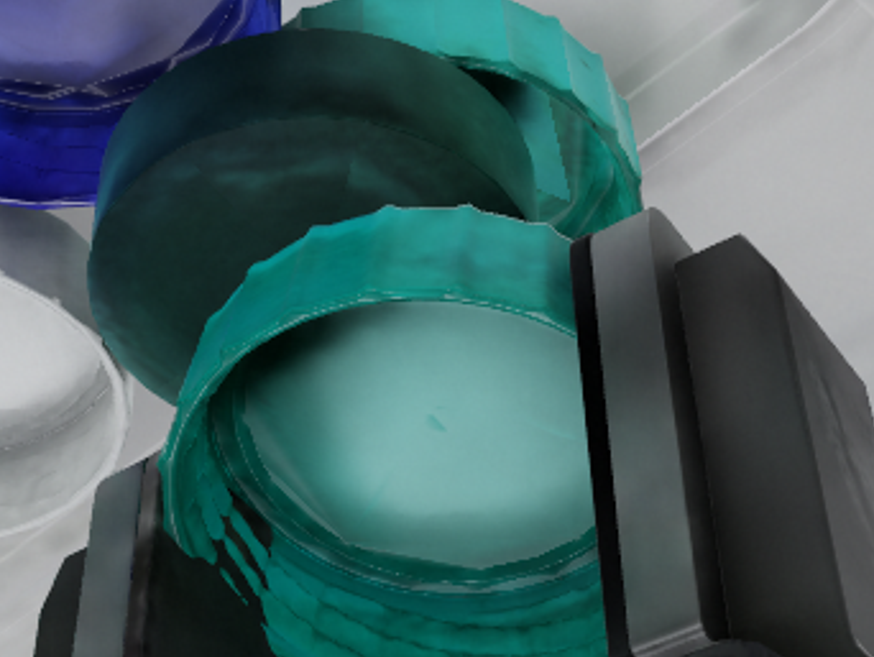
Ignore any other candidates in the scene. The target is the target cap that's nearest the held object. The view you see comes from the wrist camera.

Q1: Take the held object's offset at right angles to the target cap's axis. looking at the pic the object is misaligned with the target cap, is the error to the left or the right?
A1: to the right
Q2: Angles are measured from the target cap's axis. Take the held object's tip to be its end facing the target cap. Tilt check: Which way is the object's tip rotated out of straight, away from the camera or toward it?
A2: The tip is rotated 8° away from the camera.
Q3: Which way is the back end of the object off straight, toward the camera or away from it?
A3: Toward the camera, by 8°.
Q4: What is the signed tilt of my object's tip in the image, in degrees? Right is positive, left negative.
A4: 6°
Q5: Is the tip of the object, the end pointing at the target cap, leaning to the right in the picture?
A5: Yes
